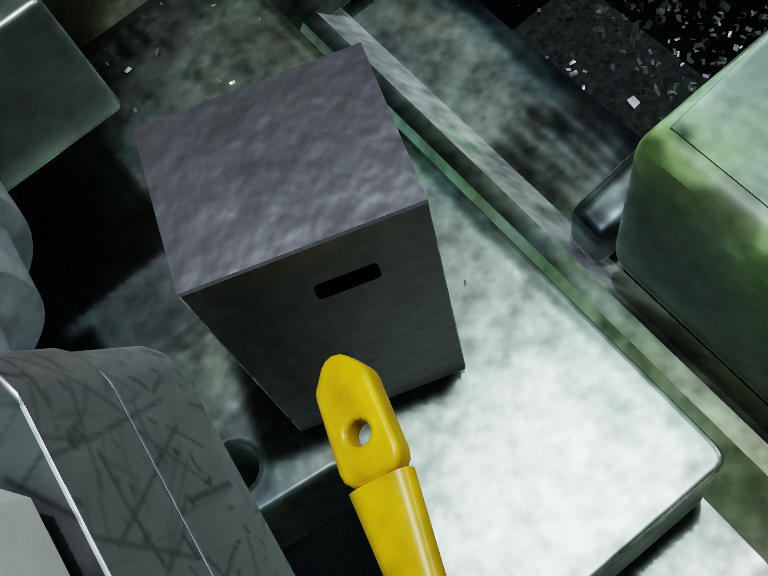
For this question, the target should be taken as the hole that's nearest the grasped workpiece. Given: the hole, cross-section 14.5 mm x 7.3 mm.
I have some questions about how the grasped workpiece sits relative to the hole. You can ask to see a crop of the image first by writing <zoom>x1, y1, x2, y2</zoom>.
<zoom>150, 60, 610, 520</zoom>
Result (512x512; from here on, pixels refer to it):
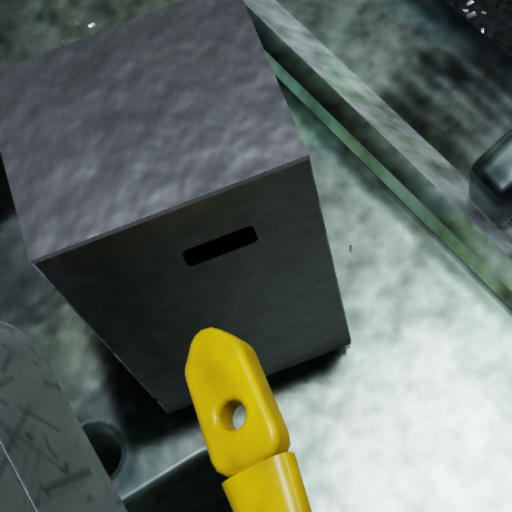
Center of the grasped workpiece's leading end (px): [208, 331]
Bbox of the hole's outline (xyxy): [180, 224, 259, 267]
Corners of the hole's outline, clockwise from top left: [180, 252], [252, 224], [259, 240], [188, 267]
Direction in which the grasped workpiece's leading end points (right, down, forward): [-0.34, -0.84, 0.42]
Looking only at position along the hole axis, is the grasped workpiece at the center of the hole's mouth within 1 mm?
No
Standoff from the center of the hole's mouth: 15.0 mm
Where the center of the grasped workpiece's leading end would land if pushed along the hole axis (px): [184, 262]
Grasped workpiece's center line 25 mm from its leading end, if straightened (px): [251, 458]
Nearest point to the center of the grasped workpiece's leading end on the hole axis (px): [245, 315]
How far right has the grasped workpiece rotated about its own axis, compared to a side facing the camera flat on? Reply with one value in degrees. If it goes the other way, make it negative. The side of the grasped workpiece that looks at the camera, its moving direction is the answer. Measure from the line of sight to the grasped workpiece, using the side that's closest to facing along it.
-23.5
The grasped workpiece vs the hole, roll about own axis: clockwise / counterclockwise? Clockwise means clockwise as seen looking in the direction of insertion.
Counterclockwise
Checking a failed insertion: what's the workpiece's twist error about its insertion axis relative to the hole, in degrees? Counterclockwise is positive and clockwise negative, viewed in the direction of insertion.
19.2°
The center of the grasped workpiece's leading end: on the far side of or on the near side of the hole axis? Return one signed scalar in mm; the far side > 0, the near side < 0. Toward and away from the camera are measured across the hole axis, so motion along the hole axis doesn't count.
1.5
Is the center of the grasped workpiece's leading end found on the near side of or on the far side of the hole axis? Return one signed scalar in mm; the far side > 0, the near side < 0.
1.5
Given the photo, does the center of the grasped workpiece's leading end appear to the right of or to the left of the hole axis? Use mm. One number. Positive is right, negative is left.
-7.3
